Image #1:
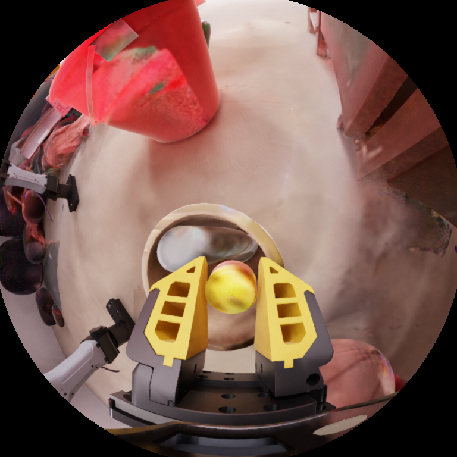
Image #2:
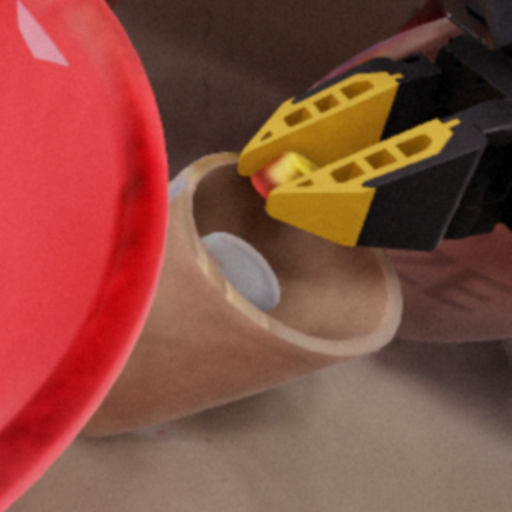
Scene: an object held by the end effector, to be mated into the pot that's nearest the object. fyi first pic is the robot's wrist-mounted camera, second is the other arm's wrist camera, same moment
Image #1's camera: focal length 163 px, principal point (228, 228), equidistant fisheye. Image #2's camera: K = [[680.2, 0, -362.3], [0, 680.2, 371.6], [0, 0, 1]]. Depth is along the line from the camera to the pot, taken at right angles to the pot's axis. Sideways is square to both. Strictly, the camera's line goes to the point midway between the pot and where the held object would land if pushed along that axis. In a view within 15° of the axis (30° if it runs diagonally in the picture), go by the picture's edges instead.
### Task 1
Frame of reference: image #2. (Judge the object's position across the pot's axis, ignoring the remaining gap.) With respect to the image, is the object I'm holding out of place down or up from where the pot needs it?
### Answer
up
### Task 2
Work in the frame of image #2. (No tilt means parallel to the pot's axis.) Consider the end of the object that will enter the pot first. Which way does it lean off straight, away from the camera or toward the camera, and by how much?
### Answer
Toward the camera, 13°
